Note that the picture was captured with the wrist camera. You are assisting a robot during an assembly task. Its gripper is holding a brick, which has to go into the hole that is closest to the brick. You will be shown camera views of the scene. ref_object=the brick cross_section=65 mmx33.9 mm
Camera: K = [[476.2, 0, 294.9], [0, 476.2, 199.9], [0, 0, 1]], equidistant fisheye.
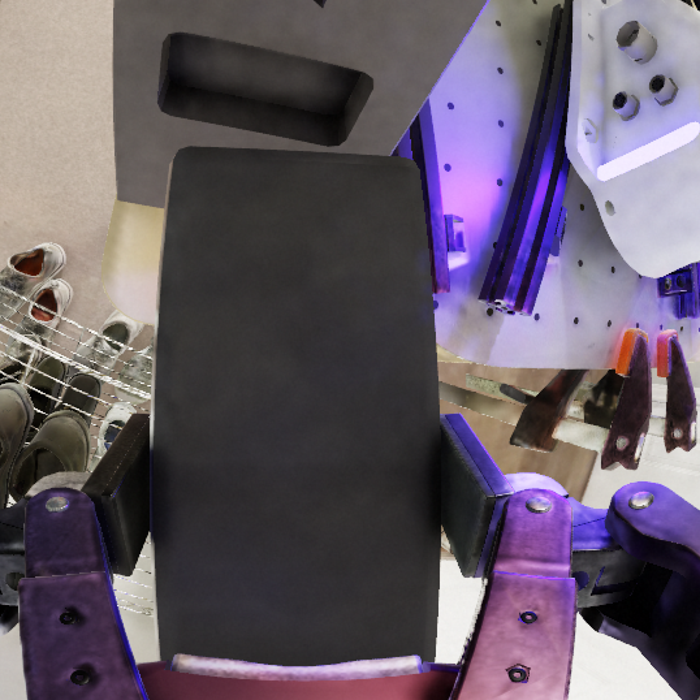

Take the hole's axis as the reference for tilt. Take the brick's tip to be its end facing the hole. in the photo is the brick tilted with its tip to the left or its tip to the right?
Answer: left

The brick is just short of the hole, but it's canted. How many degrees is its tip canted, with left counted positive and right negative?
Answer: +2.4°

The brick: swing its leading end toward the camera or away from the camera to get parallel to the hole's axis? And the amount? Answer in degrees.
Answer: Away, 11.9°

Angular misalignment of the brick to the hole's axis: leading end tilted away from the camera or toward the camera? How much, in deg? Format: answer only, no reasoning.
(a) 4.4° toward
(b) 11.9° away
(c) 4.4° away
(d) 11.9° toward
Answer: d

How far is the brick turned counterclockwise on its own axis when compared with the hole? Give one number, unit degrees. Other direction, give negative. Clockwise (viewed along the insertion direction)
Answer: 9.1

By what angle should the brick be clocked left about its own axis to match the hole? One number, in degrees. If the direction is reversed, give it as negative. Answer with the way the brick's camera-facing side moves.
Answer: -9.1

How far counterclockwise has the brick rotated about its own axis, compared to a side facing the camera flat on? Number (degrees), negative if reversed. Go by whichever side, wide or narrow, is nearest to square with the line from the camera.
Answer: -6.2

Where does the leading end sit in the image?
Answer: [293, 173]

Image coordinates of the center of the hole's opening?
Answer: [261, 93]

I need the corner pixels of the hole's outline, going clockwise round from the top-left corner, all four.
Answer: [164, 28], [380, 76], [341, 149], [156, 113]

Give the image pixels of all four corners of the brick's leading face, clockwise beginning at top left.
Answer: [175, 140], [417, 153], [385, 199], [187, 191]

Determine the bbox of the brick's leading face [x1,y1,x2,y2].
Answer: [175, 140, 417, 199]

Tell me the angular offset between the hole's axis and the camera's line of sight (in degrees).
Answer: 42.1°

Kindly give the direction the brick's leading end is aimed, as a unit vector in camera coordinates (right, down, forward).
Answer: [0.00, -0.92, 0.40]

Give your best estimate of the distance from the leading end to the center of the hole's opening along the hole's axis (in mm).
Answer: 32.6 mm

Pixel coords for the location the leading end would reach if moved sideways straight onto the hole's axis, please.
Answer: [253, 172]

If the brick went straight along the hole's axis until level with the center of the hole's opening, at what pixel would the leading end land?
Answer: [295, 94]
